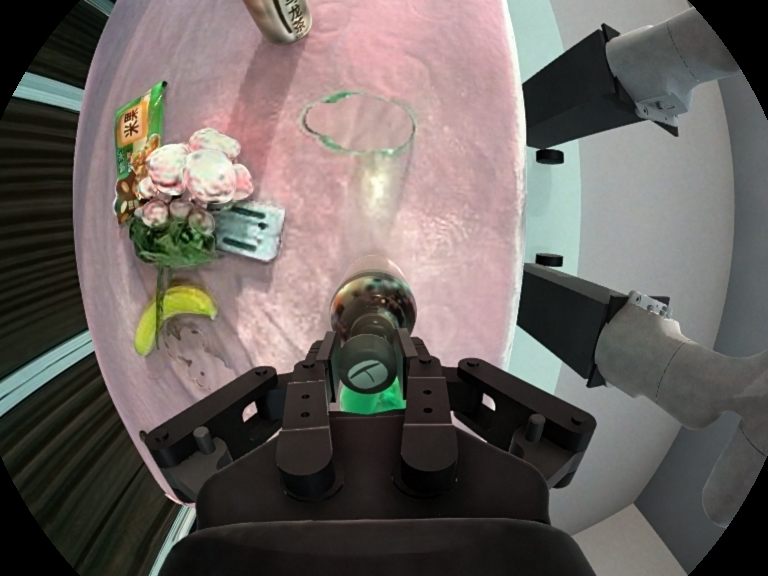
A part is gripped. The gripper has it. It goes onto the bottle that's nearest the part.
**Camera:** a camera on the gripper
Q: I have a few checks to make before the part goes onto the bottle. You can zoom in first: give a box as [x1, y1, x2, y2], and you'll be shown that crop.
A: [320, 300, 420, 400]
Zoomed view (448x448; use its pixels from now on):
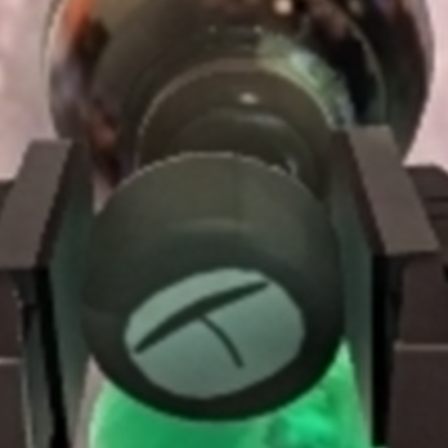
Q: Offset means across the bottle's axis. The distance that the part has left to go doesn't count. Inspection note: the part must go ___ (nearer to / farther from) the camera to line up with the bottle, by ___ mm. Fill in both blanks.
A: Nearer to, 3 mm
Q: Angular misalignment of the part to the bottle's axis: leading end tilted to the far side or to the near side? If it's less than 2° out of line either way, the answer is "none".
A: Near side
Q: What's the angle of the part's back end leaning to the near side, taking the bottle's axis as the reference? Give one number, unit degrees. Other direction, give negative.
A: -9
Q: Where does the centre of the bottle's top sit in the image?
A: (237, 184)
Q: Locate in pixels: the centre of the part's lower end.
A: (213, 252)
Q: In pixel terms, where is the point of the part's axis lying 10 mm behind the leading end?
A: (215, 305)
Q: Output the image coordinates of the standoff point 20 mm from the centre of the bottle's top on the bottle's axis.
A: (240, 258)
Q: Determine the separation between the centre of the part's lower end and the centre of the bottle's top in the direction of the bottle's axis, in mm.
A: 13
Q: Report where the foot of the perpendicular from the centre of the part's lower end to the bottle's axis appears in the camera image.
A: (239, 229)
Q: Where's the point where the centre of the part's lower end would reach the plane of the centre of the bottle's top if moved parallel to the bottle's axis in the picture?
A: (213, 205)
